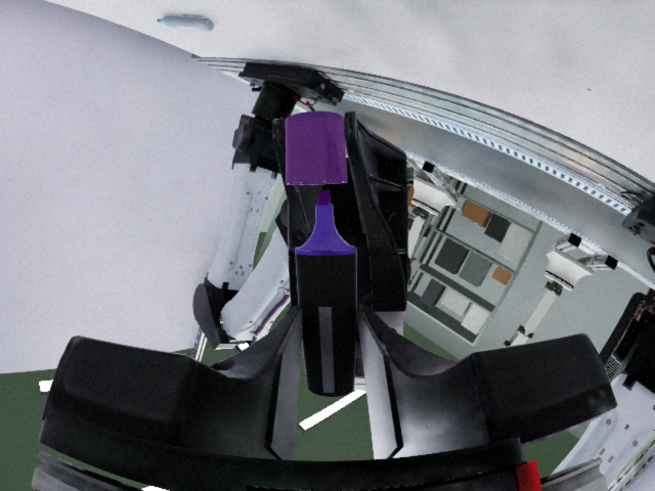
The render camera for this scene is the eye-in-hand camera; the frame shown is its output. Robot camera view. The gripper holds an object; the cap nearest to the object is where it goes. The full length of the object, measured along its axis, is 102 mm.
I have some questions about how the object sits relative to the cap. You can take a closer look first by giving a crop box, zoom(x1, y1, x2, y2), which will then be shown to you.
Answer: zoom(270, 140, 390, 260)
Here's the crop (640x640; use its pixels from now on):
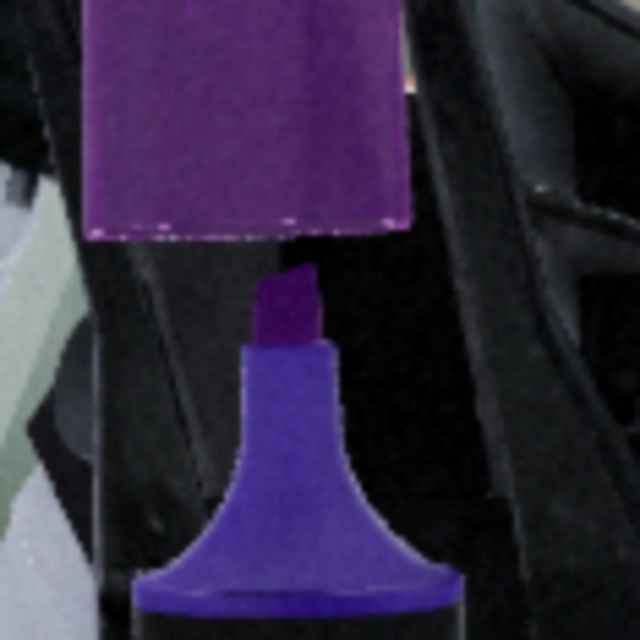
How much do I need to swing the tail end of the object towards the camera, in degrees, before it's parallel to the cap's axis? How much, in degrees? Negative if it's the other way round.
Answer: 2
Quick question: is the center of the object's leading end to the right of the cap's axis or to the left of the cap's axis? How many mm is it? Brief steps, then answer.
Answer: Leading end at (286, 263), cap at (247, 230)
Gap along the axis ≈ 2.9 mm
Pushed straight in, it lands at (285, 228)
Its miss has a component of 37.8 px to the right
Scale that way ≈ 12.22 px/mm
Offset = 37.8 / 12.22 = 3.1 mm
=> 3.1 mm right
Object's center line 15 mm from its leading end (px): (293, 445)
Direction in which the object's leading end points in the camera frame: [-0.03, -0.99, -0.16]
